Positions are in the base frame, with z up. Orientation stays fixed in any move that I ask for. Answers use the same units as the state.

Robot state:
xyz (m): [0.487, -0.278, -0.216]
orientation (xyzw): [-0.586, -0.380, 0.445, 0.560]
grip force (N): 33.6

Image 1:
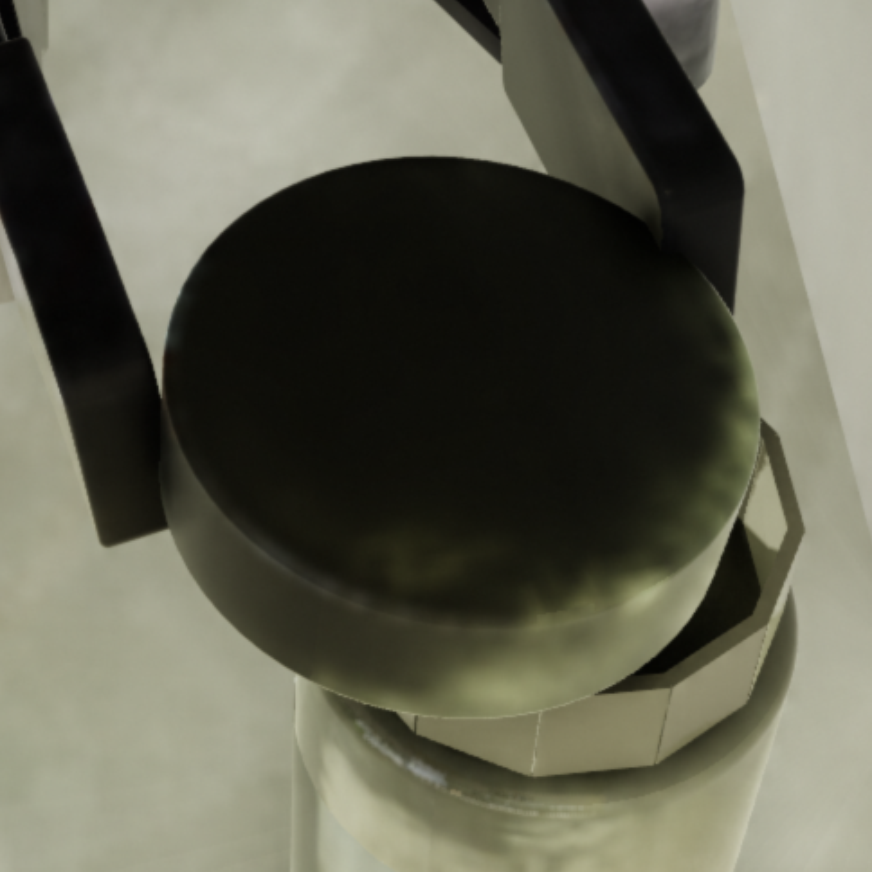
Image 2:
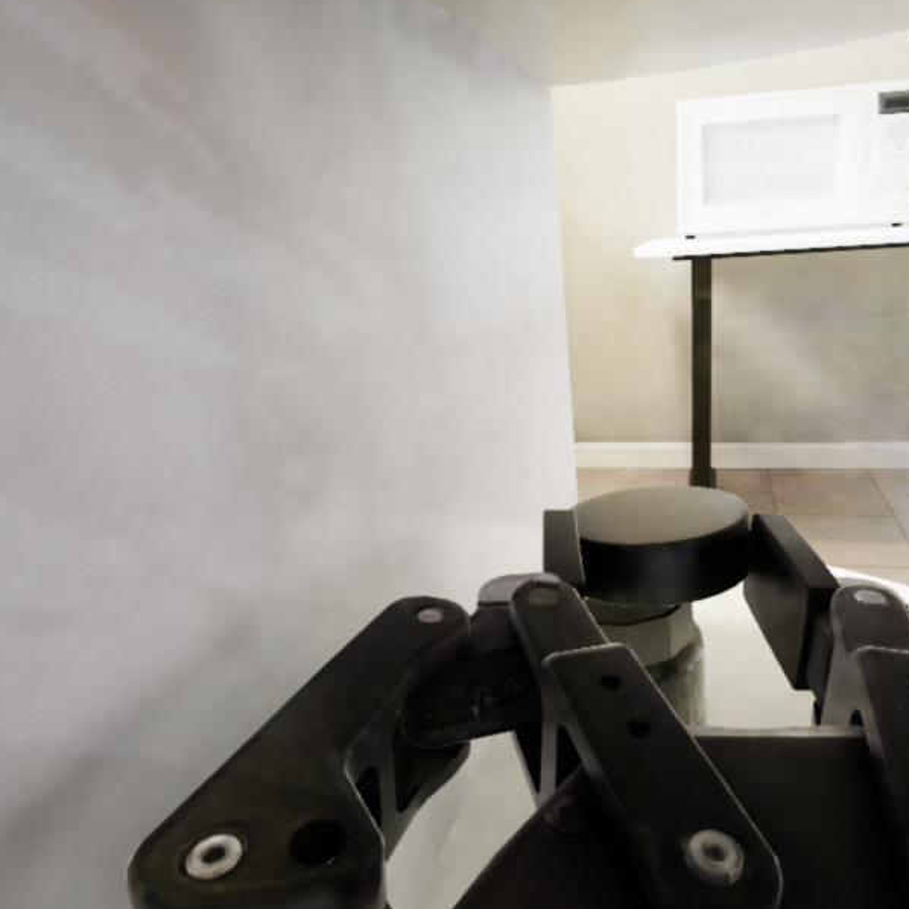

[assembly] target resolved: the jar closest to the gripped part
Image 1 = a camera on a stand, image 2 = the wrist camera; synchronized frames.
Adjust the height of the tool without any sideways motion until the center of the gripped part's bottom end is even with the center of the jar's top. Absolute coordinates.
[0.487, -0.278, -0.221]
